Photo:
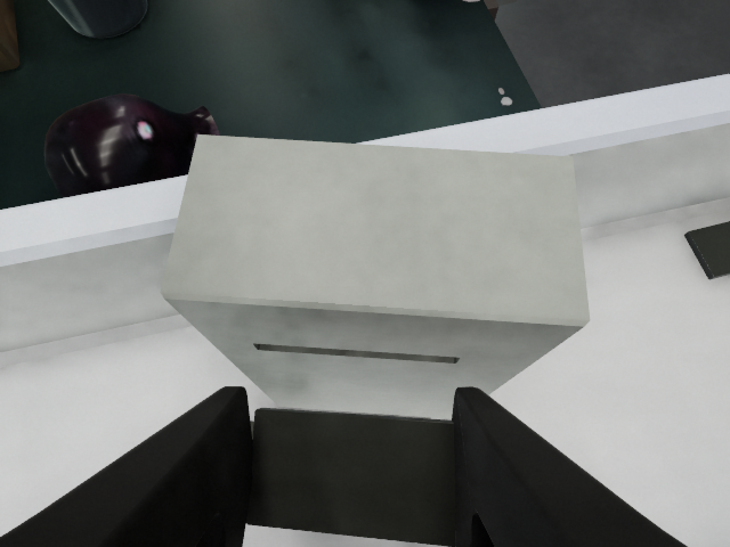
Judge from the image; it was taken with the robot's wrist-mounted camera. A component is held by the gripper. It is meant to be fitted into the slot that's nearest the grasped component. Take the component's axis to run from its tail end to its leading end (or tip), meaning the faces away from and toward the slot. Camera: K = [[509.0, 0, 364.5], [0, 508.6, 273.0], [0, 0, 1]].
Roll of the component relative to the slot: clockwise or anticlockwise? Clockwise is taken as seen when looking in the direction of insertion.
anticlockwise
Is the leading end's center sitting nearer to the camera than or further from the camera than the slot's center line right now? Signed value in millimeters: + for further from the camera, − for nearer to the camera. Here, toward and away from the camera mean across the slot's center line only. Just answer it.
0
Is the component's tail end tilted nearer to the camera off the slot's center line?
no
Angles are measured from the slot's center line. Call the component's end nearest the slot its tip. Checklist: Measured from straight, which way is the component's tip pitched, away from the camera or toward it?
The tip is pitched 13° toward the camera.
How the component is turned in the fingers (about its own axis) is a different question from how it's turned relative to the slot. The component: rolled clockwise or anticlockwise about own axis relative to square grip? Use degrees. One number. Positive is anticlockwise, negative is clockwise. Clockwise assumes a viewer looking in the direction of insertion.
+10
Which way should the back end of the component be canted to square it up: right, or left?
It should be canted left.
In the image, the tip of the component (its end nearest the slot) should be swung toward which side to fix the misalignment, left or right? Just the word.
right
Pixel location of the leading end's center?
(354, 414)
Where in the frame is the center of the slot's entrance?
(356, 353)
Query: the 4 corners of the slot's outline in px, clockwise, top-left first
(252, 343), (460, 357), (456, 363), (257, 350)
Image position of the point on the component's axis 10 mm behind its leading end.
(351, 491)
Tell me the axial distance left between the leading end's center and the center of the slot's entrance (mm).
8
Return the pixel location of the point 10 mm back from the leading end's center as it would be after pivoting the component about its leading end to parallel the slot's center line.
(349, 493)
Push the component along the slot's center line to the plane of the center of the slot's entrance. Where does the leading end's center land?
(359, 353)
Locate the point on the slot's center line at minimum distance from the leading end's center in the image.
(351, 414)
